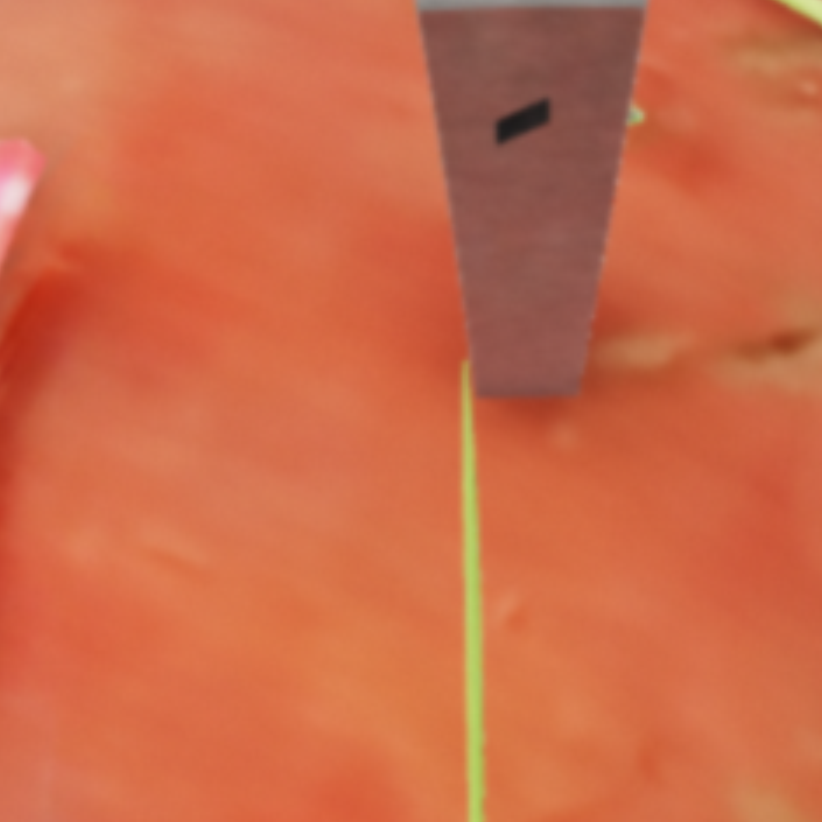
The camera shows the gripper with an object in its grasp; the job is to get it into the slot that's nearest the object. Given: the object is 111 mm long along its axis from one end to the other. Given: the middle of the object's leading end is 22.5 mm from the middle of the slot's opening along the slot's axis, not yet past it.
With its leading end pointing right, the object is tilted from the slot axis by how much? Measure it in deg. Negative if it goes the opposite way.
0
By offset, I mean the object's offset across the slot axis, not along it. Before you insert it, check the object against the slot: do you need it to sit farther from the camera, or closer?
Closer
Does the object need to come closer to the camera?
Yes.
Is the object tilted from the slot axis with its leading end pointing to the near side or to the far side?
Far side
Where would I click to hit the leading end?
(465, 360)
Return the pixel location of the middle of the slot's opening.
(521, 122)
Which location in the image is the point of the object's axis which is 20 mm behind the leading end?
(472, 571)
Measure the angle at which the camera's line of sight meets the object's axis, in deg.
65
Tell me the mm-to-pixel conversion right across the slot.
11.6
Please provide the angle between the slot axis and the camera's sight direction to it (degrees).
62
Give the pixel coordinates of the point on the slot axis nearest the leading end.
(538, 345)
